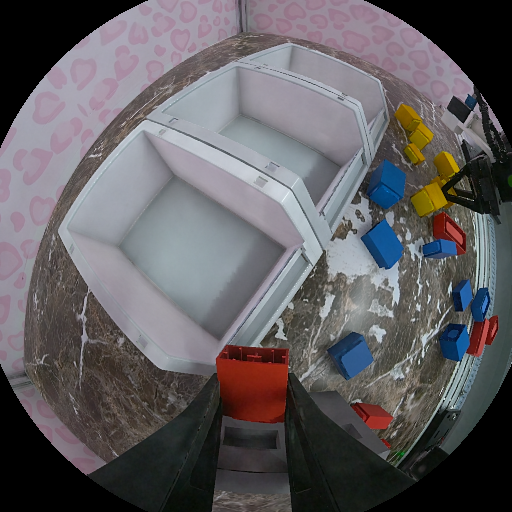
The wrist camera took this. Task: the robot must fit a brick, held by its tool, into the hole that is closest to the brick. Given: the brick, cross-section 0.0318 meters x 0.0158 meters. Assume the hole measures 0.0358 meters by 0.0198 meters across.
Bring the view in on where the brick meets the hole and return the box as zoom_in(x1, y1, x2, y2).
zoom_in(170, 320, 340, 490)
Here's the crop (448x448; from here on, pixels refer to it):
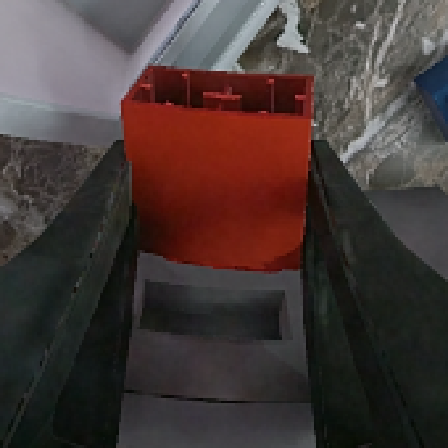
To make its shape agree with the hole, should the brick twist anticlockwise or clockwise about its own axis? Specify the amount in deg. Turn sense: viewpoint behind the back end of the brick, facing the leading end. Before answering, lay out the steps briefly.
Across its leading end, its midline runs from (163, 243) to (288, 257)
Matched to the hole, that would run from (161, 250) to (288, 250)
So it's rolled about 10° clockwise
Answer: 10° anticlockwise
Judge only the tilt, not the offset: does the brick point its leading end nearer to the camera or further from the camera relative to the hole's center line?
further
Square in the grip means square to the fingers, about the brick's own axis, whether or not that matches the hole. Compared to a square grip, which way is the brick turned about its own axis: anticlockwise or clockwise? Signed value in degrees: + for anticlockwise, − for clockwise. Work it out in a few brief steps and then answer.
Across its leading end, its midline runs from (163, 243) to (288, 257)
Square in the fingers, that would run from (161, 250) to (288, 250)
So it's rolled about 10° clockwise
Answer: -10
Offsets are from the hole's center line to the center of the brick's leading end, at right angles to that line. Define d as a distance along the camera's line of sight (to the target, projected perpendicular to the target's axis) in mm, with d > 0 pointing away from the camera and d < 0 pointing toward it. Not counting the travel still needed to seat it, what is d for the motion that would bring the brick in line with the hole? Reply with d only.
5.7
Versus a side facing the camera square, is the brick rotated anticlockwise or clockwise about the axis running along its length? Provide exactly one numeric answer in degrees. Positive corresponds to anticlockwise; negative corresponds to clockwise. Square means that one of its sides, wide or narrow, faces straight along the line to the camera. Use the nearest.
-11
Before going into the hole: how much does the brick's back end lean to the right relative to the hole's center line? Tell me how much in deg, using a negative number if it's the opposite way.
-5
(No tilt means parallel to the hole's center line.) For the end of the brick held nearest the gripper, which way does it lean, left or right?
left
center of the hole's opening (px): (213, 311)
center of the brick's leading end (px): (225, 252)
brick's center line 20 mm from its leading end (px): (223, 187)
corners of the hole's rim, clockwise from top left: (144, 279), (284, 290), (292, 339), (132, 328)
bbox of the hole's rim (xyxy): [132, 279, 292, 339]
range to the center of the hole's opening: 13.9 cm
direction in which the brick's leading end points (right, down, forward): [0.01, 1.00, 0.00]
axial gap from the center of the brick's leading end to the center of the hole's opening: 24.8 mm
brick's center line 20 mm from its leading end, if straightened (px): (234, 178)
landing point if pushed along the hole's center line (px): (214, 326)
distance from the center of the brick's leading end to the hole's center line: 5.7 mm
